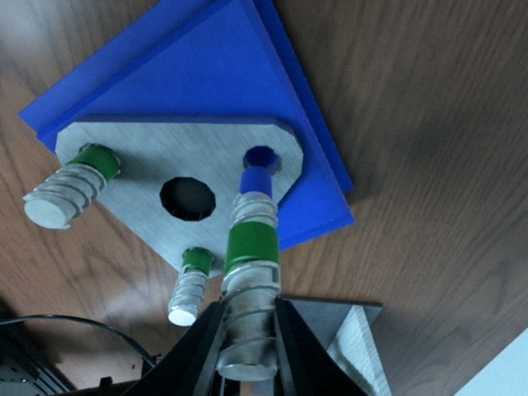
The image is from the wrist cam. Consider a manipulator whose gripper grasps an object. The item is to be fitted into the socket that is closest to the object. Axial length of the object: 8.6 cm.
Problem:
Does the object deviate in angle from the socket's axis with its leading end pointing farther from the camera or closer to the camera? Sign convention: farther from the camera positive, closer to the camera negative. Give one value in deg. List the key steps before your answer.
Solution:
Leading end at (256, 175)
50 mm back along its center line: (252, 261)
If it were straight, that would be at (252, 249)
The difference has a component of 13.3 px farther from the camera
At about 1.92 px/mm, that's 13.3 / 1.92 = 6.9 mm
Its rear end leans asin(6.9 / 50) = 8° that way, so its leading end points closer to the camera
Answer: -8
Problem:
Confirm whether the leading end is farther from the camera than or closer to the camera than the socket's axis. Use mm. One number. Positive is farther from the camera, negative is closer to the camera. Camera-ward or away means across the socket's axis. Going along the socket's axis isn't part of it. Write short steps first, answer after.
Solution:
Leading end at (256, 175), socket at (261, 164)
Gap along the axis ≈ 17.9 mm
Pushed straight in, it lands at (256, 159)
Its miss has a component of 4.5 px closer to the camera
Scale that way ≈ 1.59 px/mm
Offset = 4.5 / 1.59 = 2.8 mm
Answer: -2.8
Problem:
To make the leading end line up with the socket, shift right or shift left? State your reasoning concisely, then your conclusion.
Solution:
Leading end at (256, 175), socket at (261, 164)
Gap along the axis ≈ 17.9 mm
Pushed straight in, it lands at (256, 159)
Its miss has a component of 4.6 px left
Scale that way ≈ 1.78 px/mm
Offset = 4.6 / 1.78 = 2.6 mm
Answer: right
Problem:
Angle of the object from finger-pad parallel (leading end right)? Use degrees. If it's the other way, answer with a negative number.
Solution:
1
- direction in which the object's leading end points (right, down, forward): [0.01, -0.69, 0.73]
